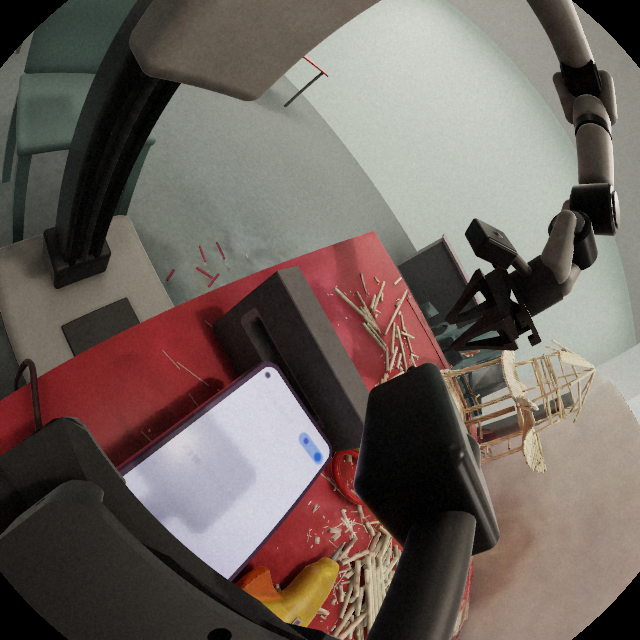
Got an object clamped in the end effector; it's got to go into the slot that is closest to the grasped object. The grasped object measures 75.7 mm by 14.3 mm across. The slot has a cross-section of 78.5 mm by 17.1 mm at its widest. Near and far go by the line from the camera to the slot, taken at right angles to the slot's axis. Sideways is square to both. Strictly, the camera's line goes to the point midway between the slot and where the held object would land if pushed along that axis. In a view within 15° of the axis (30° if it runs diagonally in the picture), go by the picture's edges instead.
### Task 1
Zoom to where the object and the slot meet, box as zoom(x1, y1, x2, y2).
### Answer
zoom(120, 310, 440, 630)
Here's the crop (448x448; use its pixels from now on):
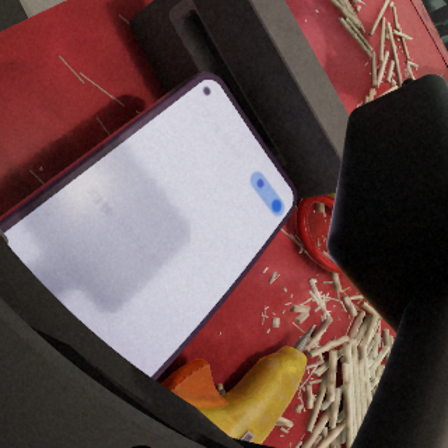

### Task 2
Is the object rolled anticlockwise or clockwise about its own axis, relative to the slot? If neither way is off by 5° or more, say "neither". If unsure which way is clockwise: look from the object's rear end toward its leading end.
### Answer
neither

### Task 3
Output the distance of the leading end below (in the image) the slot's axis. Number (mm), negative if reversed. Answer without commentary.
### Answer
24.6

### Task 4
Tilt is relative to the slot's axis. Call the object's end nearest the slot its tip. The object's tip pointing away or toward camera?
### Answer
toward

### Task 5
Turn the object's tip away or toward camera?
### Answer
away

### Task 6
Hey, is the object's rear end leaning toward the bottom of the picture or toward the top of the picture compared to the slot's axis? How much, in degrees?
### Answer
3.2° down
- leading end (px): [251, 137]
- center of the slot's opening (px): [225, 89]
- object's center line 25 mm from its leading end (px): [217, 172]
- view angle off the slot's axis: 47.1°
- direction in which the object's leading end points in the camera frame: [0.51, -0.38, 0.77]
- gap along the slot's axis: 7.5 mm
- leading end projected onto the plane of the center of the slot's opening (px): [260, 129]
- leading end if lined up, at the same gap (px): [215, 96]
